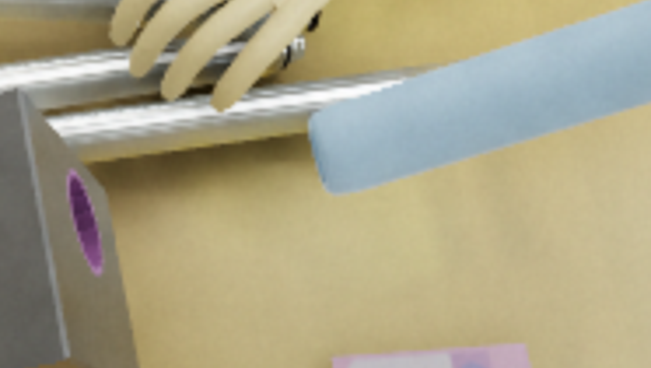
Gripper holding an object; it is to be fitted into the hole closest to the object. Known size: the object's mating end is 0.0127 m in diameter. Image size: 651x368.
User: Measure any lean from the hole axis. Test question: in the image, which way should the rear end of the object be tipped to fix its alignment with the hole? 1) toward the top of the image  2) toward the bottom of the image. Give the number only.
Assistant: 2
